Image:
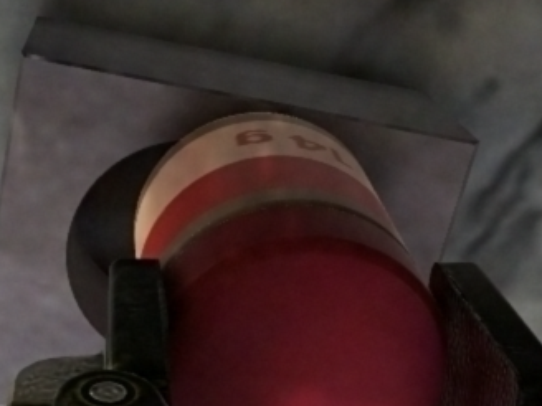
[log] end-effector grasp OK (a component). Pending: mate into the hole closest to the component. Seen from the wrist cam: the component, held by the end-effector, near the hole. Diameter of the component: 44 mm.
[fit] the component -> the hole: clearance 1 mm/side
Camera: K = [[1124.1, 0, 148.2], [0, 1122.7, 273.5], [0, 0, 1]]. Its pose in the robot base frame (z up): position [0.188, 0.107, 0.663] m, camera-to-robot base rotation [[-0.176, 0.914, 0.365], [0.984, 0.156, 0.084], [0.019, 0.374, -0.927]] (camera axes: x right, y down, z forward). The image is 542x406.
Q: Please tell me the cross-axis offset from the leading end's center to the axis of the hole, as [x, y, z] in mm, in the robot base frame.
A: [10.3, -10.1, 0.0]
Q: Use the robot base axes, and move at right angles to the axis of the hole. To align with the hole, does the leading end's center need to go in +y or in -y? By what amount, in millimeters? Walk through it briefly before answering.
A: Move right ≈ -13.4 mm, along [-0.40, 0.92, 0.00]
Move away from the camera ≈ 5.4 mm, along [0.92, 0.40, 0.00]
y: -13.4 × 0.92 + 5.4 × 0.4 = -10.2 mm
Answer: -y, 10.2 mm
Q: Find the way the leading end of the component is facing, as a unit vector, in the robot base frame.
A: [-0.09, -0.04, -0.99]
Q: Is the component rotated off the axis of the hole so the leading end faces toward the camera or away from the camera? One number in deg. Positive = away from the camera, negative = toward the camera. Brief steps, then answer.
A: If it were straight, the component would be seen about 20° from end-on
It's seen about 26° from end-on
Its tail end leans 26 - 20 = 6° away from the camera, so its leading end points toward the camera
Answer: -6
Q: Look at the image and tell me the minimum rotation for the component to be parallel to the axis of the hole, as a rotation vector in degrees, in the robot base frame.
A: [2, -5, 0]
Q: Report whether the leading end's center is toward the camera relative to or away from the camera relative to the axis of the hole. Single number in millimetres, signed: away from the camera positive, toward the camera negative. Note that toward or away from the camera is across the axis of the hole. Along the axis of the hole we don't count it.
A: -5.4
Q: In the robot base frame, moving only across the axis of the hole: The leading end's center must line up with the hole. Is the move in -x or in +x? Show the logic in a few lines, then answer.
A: Move right ≈ -13.4 mm, along [-0.40, 0.92, 0.00]
Move away from the camera ≈ 5.4 mm, along [0.92, 0.40, 0.00]
x: -13.4 × -0.4 + 5.4 × 0.92 = 10.3 mm
Answer: +x
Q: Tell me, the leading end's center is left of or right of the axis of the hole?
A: Right
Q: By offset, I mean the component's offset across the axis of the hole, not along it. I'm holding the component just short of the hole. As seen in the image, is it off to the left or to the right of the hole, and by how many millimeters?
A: To the right, 13.4 mm
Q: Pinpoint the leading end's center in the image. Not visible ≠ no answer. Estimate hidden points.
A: (252, 221)
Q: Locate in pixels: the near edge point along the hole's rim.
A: (159, 143)
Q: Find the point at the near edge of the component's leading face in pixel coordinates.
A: (230, 113)
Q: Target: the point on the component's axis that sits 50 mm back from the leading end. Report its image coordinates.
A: (294, 366)
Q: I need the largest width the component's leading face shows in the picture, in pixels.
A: 234 px
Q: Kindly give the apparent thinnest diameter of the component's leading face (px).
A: 209 px
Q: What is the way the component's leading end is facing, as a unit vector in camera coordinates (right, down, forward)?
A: [-0.04, -0.46, 0.89]
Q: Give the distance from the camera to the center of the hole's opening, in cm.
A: 21.2 cm
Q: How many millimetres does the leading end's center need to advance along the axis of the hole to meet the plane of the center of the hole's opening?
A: 2.9 mm
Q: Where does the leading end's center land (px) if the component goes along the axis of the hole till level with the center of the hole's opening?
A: (250, 216)
